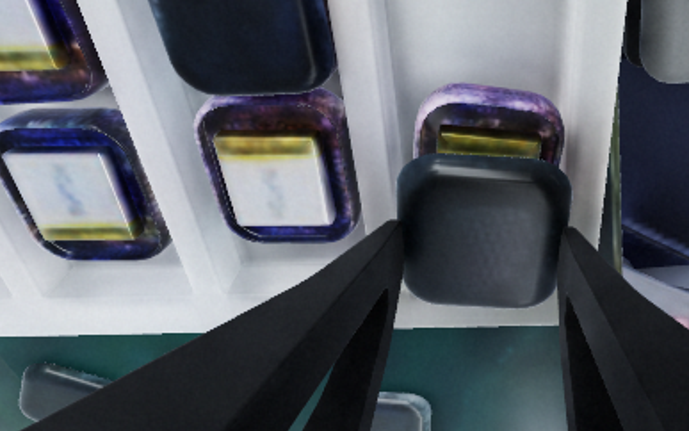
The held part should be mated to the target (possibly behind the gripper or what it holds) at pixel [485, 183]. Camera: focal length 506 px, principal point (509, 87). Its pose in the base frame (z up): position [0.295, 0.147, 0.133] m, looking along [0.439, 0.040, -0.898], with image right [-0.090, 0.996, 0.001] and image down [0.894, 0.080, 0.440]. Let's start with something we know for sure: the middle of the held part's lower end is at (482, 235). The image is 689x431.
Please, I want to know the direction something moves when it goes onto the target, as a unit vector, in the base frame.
[0.00, 0.00, -1.00]

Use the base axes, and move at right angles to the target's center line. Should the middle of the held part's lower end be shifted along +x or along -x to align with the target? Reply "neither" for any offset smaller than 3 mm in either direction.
neither
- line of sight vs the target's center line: 37 degrees
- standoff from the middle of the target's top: 19 mm

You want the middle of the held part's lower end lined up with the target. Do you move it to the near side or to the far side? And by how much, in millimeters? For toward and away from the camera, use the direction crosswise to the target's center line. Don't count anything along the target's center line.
0 mm
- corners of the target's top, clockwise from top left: (436, 131), (543, 141), (528, 230), (432, 222)

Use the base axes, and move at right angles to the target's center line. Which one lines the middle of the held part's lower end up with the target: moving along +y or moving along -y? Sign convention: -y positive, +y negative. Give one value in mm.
0
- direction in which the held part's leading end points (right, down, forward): [0.01, -0.50, 0.87]

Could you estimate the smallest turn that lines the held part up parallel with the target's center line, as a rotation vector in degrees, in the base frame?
[0, -4, 0]
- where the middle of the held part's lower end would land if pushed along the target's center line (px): (485, 183)

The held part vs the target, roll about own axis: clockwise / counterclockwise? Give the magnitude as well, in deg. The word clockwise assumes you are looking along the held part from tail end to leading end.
3 degrees counterclockwise

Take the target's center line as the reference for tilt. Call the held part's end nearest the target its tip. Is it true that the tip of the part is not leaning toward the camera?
No

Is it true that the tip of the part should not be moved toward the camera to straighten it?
Yes
